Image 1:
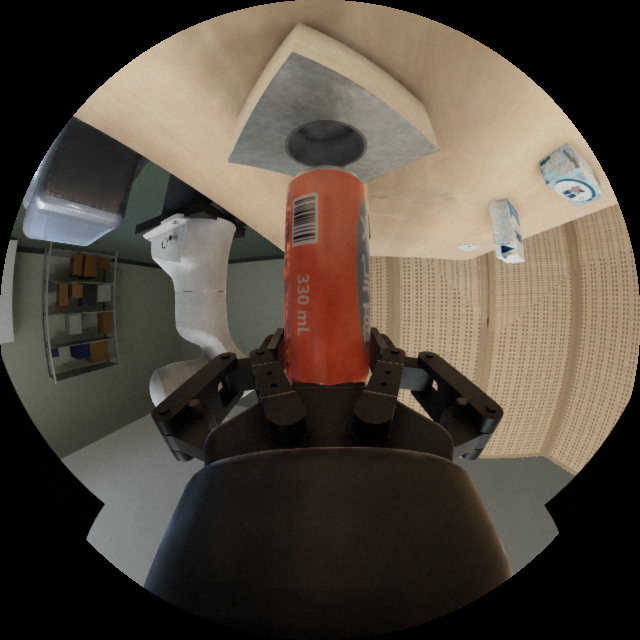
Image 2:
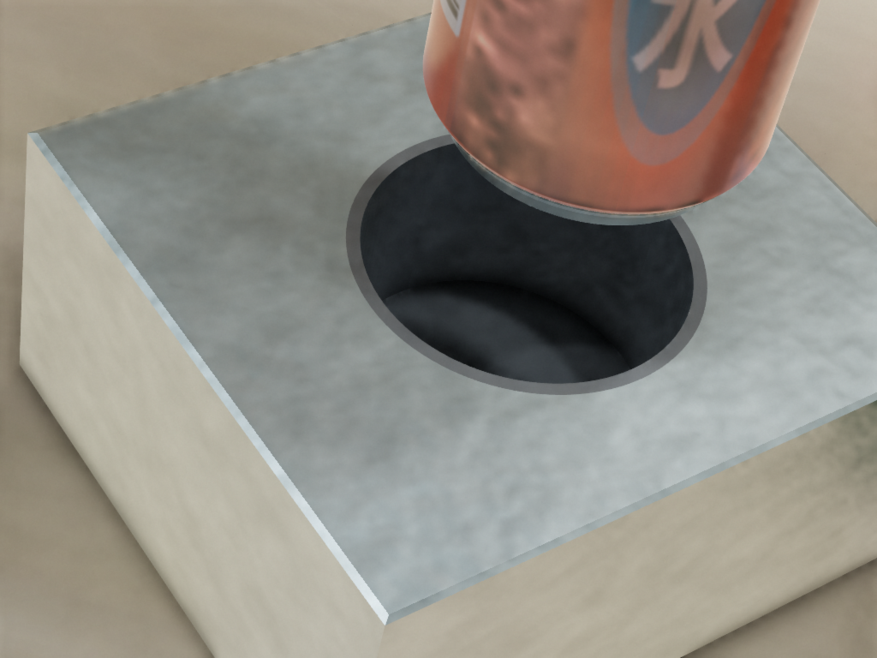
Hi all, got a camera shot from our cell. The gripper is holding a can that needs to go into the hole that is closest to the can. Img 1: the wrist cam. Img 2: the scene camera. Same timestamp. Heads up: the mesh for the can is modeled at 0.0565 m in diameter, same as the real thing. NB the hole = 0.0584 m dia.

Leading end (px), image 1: (326, 183)
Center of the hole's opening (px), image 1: (326, 147)
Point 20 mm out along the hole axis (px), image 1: (326, 166)
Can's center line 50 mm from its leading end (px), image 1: (327, 246)
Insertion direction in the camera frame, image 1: [-0.01, -1.00, -0.07]
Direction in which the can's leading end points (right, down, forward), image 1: [0.00, -1.00, -0.05]
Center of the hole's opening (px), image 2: (528, 255)
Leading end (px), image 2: (589, 122)
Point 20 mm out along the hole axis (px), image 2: (551, 171)
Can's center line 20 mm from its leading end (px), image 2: (615, 25)
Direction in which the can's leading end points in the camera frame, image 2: [-0.15, 0.67, 0.72]
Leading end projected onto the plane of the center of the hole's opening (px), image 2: (548, 264)
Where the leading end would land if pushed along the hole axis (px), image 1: (325, 150)
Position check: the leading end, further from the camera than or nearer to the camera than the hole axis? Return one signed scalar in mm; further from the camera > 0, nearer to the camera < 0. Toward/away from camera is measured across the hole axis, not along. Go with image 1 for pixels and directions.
4
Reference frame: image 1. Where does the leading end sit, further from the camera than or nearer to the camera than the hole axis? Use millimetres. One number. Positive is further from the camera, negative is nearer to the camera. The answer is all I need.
4
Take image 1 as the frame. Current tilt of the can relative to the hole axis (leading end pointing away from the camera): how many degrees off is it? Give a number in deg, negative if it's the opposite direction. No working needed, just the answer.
1
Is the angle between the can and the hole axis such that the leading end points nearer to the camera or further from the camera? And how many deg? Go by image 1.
Further, 1°
